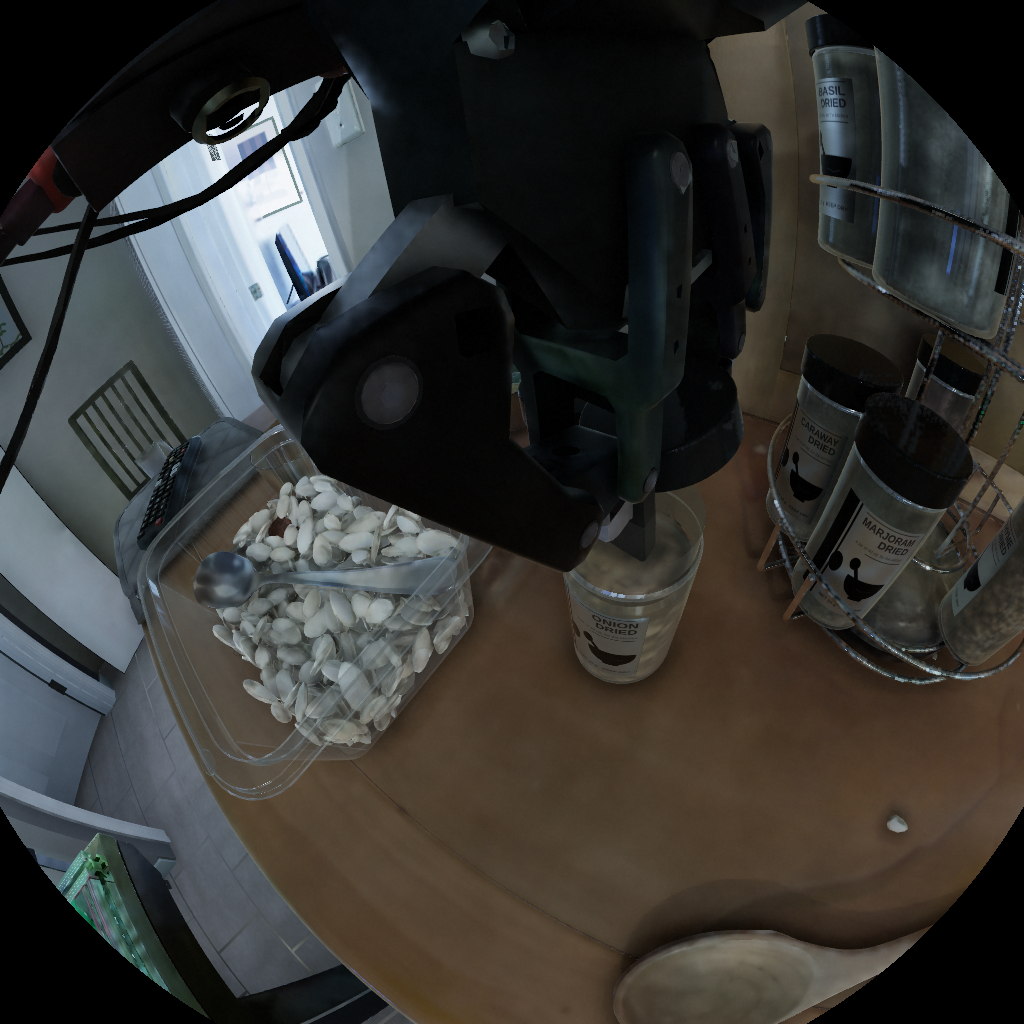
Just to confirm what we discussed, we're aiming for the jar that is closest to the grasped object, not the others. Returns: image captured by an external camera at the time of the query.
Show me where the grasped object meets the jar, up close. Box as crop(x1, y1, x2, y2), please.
crop(450, 370, 740, 660)
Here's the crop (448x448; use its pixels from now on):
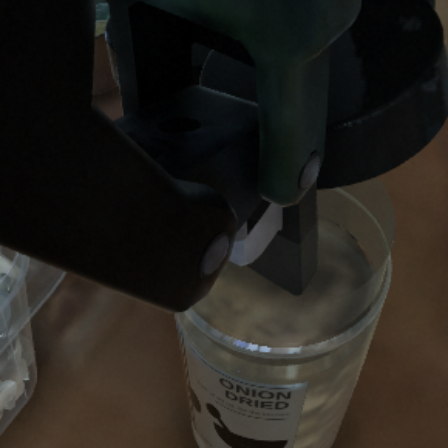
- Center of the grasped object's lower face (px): (334, 101)
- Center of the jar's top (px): (283, 210)
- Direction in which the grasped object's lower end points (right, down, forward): [0.47, 0.64, 0.60]
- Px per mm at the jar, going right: 5.8
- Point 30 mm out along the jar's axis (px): (288, 64)
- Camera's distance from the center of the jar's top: 10.9 cm
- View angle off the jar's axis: 42°
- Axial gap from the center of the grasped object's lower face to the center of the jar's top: 9 mm
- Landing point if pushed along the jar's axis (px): (331, 137)

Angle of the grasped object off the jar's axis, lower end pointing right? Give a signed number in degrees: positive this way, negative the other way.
18

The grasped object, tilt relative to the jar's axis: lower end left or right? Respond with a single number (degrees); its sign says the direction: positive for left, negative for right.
-18

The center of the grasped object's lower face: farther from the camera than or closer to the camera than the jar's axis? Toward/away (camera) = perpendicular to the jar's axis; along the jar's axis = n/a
Farther
